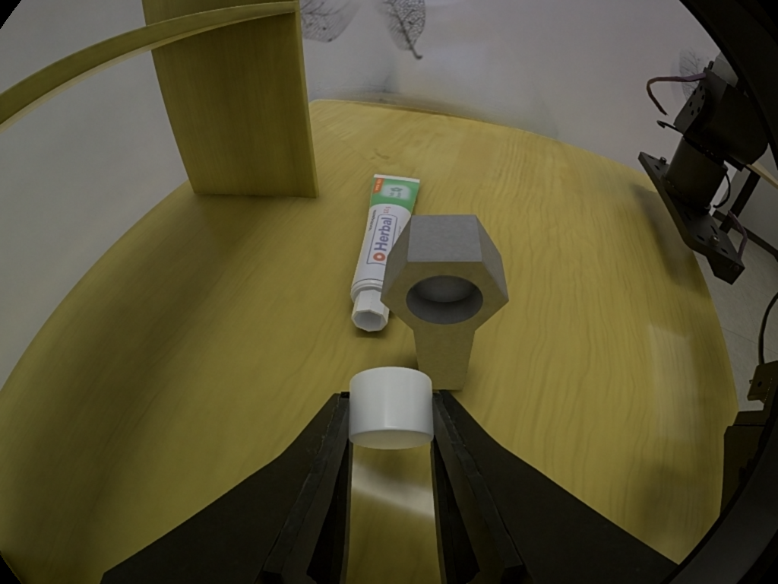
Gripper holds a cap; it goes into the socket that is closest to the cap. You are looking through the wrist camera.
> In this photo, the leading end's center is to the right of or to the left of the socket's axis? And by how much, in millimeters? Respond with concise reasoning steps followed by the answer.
Leading end at [390, 384], socket at [444, 302]
Gap along the axis ≈ 29.2 mm
Pushed straight in, it lands at [399, 310]
Its miss has a component of 44.6 px left
Scale that way ≈ 2.84 px/mm
Offset = 44.6 / 2.84 = 15.7 mm
Final answer: Left, 15.7 mm
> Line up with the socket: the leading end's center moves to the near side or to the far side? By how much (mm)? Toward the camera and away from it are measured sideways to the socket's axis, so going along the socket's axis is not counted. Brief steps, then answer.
Leading end at [390, 384], socket at [444, 302]
Gap along the axis ≈ 29.2 mm
Pushed straight in, it lands at [399, 310]
Its miss has a component of 10.5 px to the far side
Scale that way ≈ 1.76 px/mm
Offset = 10.5 / 1.76 = 6.0 mm
Final answer: Near side, 6.0 mm
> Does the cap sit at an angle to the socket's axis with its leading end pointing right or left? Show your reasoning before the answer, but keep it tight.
Leading end at [390, 384]
10 mm back along its center line: [390, 414]
If it were straight, that would be at [387, 414]
The difference has a component of 3.8 px right
At about 3.37 px/mm, that's 3.8 / 3.37 = 1.1 mm
Its tail end leans asin(1.1 / 10) = 6° that way, so its leading end points left
Final answer: Left
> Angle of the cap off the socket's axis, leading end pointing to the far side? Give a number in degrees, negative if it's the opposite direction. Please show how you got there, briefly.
If it were straight, the cap would be seen about 66° from end-on
It's seen about 66° from end-on
Its tail end leans 66 - 66 = 0°
Final answer: 0
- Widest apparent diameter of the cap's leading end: 82 px
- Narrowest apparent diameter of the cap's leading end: 33 px
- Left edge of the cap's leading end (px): [350, 384]
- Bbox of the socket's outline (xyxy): [406, 275, 483, 324]
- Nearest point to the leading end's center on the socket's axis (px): [443, 379]
